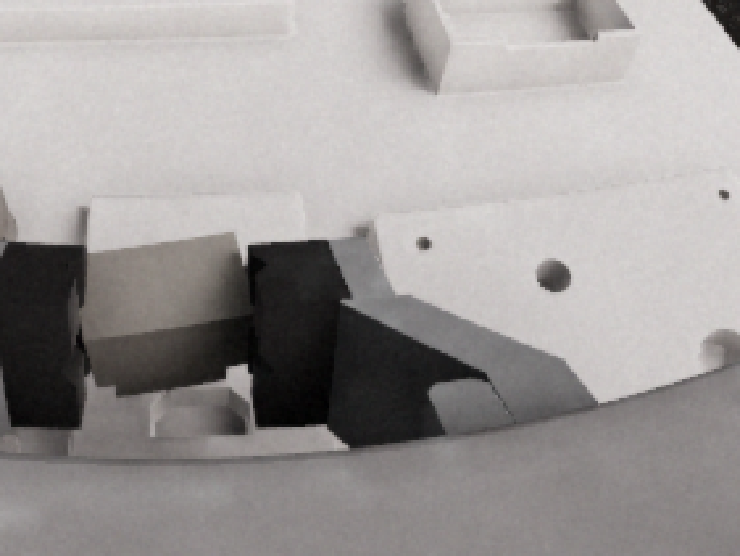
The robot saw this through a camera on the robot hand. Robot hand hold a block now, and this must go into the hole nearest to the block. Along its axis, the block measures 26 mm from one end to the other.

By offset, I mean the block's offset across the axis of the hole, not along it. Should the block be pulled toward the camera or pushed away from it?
pushed
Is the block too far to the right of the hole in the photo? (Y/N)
N
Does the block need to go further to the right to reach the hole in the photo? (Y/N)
Y
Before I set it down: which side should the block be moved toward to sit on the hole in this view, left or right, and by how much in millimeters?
Right, 5.0 millimeters
